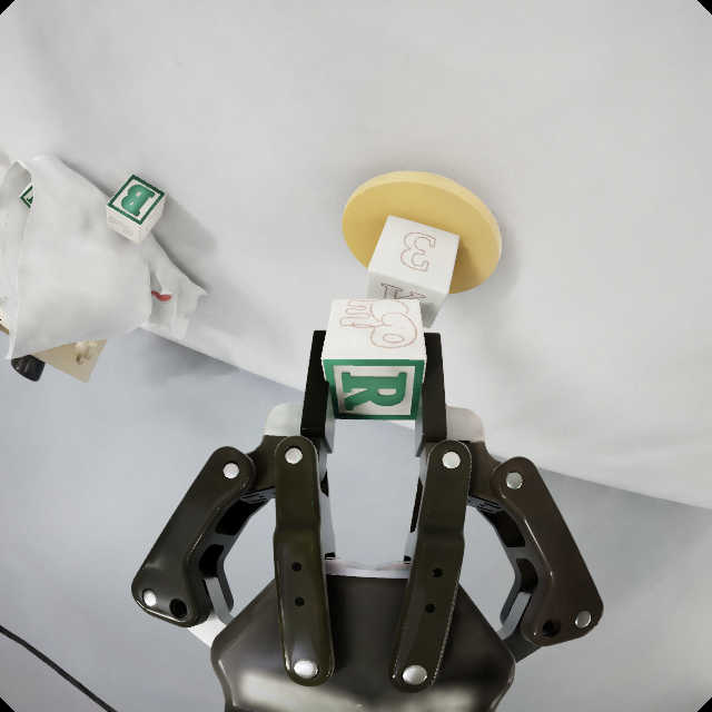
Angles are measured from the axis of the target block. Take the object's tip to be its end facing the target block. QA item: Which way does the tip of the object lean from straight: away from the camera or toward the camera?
The tip leans 26° away from the camera.
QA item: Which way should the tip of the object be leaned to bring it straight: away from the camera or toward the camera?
The tip should be leaned 26° toward the camera.
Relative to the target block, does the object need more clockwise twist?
Yes.
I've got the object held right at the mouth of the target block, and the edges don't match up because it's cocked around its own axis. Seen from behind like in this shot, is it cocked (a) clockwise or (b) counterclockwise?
b
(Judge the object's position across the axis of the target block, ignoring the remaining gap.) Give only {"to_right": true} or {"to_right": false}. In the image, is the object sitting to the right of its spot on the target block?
{"to_right": false}
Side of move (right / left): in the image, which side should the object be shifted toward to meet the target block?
Right
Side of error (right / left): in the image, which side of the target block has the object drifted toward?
Left
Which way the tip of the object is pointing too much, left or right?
It points too much to the left.
